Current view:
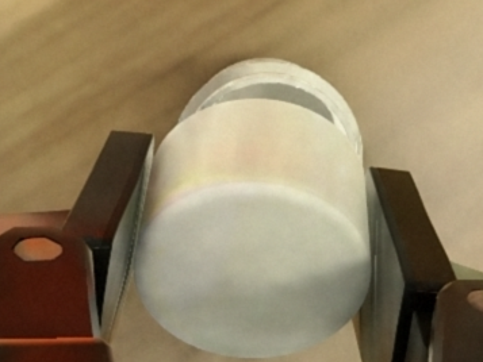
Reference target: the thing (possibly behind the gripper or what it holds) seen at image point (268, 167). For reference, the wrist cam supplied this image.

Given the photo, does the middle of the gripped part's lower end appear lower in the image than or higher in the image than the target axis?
lower
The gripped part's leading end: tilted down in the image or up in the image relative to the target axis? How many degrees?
up, 31 degrees
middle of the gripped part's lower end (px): x=257, y=185
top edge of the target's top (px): x=268, y=75
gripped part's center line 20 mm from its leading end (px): x=251, y=282
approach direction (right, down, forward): [-0.08, 0.00, 1.00]
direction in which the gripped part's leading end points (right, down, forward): [-0.03, -0.51, 0.86]
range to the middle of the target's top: 15.7 cm
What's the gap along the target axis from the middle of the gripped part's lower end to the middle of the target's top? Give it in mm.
Can't tell exactly when looking along the axis: probably 0 to 12 mm. A side view would settle it.
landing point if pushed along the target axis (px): x=257, y=176
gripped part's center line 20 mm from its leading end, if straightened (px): x=258, y=210
